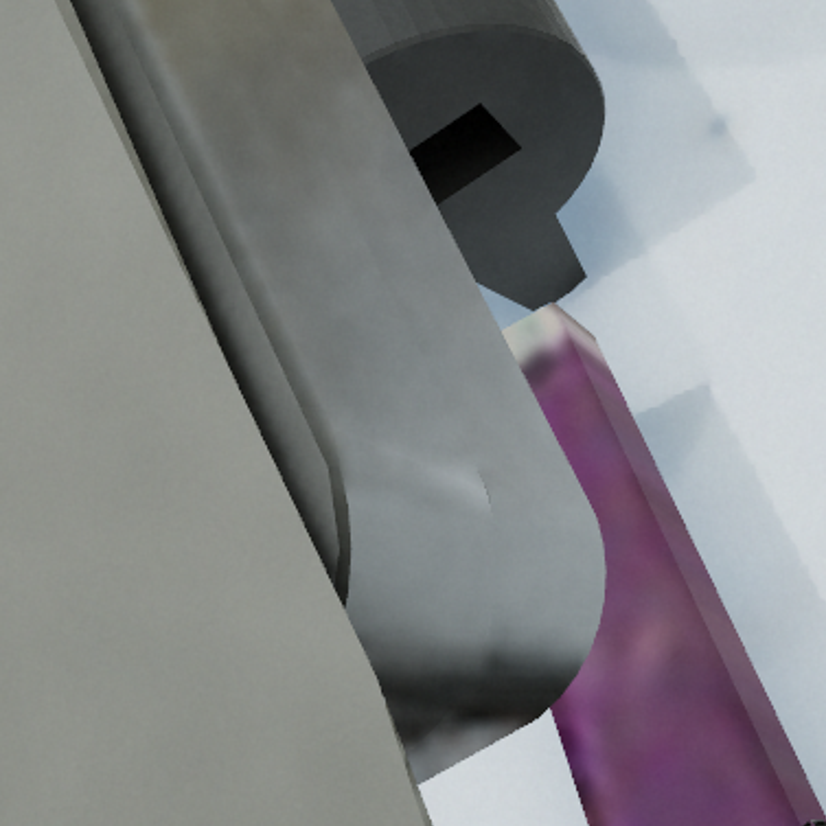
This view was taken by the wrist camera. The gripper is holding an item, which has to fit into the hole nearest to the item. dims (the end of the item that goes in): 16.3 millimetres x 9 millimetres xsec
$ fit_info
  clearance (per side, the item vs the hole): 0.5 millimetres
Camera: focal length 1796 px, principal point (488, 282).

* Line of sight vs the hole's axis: 52°
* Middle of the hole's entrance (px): (432, 172)
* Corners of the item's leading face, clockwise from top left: (437, 365), (551, 295), (591, 329), (481, 396)
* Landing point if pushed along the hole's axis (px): (454, 221)
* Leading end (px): (515, 347)
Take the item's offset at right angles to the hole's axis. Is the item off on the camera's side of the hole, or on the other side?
the other side
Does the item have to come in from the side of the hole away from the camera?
Yes
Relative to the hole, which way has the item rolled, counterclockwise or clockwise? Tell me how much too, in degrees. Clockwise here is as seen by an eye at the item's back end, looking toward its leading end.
Counterclockwise, 3°
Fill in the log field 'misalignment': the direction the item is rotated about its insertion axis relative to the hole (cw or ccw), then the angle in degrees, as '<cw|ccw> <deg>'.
ccw 3
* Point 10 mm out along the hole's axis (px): (466, 244)
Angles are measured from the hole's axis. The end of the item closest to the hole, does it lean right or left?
It leans right.
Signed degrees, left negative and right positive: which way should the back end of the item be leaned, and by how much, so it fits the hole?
+3°
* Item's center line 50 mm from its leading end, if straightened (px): (729, 794)
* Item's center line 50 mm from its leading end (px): (698, 805)
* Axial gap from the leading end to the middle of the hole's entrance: 0.0176 m
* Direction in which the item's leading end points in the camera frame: [-0.30, -0.76, 0.57]
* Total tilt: 3°
